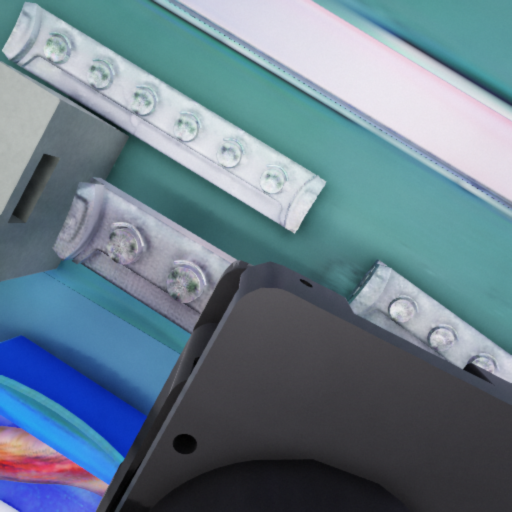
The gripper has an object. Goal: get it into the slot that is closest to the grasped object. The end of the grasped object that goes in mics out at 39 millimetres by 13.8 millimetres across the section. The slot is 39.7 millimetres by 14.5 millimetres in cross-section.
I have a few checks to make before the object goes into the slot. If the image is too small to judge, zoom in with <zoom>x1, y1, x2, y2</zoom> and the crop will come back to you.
<zoom>0, 100, 270, 370</zoom>
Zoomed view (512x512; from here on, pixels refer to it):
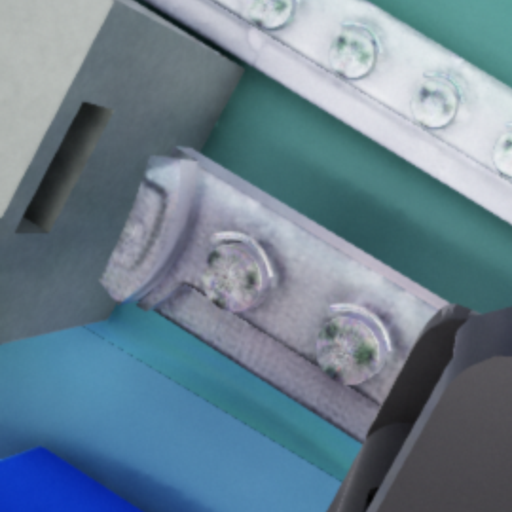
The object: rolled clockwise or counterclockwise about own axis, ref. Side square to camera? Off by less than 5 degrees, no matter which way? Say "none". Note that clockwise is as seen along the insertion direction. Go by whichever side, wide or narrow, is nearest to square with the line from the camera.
Counterclockwise
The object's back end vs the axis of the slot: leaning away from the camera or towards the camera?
Towards
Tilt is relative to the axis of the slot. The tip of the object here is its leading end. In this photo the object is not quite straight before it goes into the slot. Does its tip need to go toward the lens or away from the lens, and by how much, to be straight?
Toward the lens, 7°
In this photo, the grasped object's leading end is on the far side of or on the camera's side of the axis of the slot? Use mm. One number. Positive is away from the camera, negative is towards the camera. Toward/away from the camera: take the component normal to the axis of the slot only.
-19.4
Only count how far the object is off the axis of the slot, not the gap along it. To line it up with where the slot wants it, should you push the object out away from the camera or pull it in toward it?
Push out
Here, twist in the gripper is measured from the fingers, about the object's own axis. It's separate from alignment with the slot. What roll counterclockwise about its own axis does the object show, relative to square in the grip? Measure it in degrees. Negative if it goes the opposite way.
-1
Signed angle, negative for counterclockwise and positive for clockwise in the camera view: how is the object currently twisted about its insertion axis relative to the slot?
-7°
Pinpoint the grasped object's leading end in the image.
[143, 218]
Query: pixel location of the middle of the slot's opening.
[65, 170]
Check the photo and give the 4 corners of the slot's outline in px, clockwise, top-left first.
[82, 101], [114, 109], [49, 233], [13, 233]
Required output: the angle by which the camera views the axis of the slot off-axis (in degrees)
60 degrees
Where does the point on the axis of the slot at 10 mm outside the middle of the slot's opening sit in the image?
[96, 189]
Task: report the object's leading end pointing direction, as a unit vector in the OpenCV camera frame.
[-0.85, -0.51, 0.13]
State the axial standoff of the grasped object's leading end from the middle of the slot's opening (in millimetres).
33.3 mm
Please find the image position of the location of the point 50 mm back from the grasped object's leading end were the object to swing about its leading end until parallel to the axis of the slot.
[318, 326]
